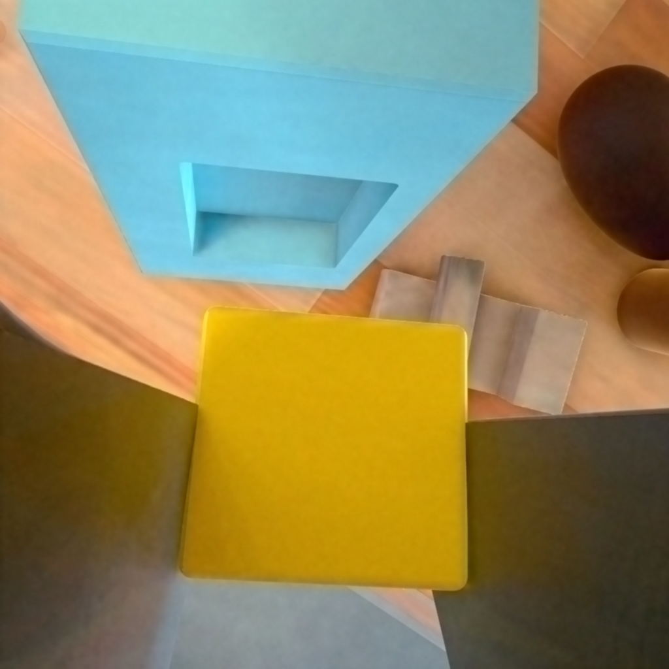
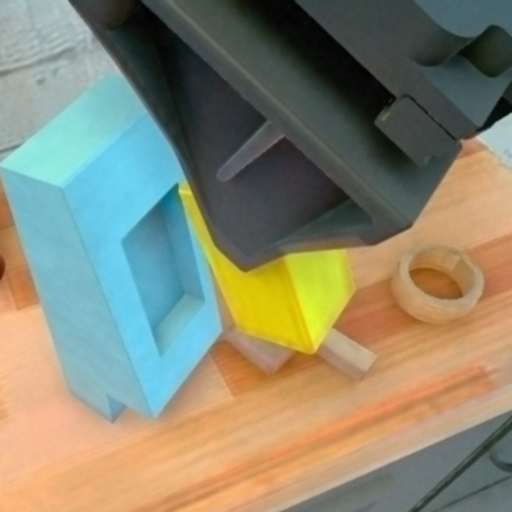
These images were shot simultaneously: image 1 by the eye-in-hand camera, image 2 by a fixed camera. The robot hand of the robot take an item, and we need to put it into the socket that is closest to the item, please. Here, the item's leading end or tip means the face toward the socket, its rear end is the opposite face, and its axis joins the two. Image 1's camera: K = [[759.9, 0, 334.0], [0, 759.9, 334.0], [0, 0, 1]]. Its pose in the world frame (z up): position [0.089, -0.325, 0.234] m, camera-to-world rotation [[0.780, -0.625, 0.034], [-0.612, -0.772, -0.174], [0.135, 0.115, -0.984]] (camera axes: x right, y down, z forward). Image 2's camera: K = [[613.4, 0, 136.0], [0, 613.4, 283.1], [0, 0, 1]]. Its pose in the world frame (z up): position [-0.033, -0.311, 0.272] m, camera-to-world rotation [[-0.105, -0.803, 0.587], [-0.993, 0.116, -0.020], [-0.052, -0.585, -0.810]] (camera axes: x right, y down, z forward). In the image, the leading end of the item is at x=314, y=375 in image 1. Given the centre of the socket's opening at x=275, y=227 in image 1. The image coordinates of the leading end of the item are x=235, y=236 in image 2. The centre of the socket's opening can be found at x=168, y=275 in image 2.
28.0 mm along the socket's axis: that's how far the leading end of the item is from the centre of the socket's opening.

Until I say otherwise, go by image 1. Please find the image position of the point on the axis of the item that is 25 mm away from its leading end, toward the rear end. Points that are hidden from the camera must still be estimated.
x=304, y=554
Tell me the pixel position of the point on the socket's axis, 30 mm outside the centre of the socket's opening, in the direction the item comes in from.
x=264, y=393
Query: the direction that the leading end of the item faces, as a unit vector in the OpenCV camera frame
[0.05, -0.96, 0.29]
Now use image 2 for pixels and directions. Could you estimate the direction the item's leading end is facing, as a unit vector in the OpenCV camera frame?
[-0.70, -0.22, 0.68]
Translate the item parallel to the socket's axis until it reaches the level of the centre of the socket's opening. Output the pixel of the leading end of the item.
x=163, y=213
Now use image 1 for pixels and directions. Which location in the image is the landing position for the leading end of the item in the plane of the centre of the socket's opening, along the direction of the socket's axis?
x=325, y=189
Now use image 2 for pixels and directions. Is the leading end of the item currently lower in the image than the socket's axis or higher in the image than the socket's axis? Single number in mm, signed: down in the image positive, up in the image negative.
-20
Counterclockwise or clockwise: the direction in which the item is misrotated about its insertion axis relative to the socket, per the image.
counterclockwise
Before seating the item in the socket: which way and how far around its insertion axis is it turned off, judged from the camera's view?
counterclockwise 3°
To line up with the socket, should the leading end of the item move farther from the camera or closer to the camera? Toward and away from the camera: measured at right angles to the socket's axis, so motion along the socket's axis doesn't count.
farther
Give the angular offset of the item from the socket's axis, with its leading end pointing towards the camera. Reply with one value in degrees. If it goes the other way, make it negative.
-8
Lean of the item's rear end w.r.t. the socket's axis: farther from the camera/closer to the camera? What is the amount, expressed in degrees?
closer, 8 degrees
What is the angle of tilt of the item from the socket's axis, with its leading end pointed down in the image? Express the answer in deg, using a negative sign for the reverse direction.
5
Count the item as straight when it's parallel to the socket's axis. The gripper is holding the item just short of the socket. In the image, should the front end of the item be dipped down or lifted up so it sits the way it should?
up
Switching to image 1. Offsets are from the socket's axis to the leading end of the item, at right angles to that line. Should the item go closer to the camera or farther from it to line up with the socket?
Farther
